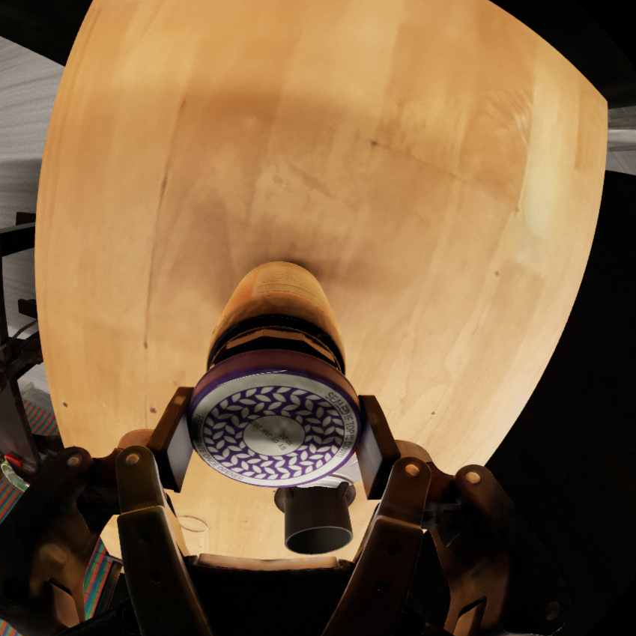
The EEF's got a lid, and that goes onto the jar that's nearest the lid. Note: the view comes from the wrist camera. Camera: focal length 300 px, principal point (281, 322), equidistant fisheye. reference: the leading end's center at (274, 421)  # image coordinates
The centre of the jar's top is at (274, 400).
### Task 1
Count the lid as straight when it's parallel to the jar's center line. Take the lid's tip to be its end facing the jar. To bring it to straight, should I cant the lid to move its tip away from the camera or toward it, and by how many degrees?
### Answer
Tip away from the camera, 4°
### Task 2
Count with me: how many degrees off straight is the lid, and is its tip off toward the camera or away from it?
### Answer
4 degrees, toward the camera.
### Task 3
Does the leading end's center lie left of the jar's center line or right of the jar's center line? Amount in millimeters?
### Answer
0.5 mm right
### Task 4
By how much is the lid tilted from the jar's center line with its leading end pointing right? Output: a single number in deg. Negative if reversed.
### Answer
-1
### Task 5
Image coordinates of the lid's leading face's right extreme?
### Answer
(358, 423)
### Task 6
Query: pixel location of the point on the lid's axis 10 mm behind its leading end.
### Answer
(273, 440)
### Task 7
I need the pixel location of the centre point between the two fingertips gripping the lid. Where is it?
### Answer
(275, 401)
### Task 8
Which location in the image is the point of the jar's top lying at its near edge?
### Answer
(277, 335)
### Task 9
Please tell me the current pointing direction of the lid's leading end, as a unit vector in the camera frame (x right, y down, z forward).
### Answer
[0.01, -0.43, 0.90]
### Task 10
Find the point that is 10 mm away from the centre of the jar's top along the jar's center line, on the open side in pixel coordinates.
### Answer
(273, 414)
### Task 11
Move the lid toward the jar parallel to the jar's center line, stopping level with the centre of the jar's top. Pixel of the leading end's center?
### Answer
(275, 401)
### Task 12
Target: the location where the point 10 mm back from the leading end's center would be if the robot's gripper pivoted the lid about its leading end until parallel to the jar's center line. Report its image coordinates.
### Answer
(273, 439)
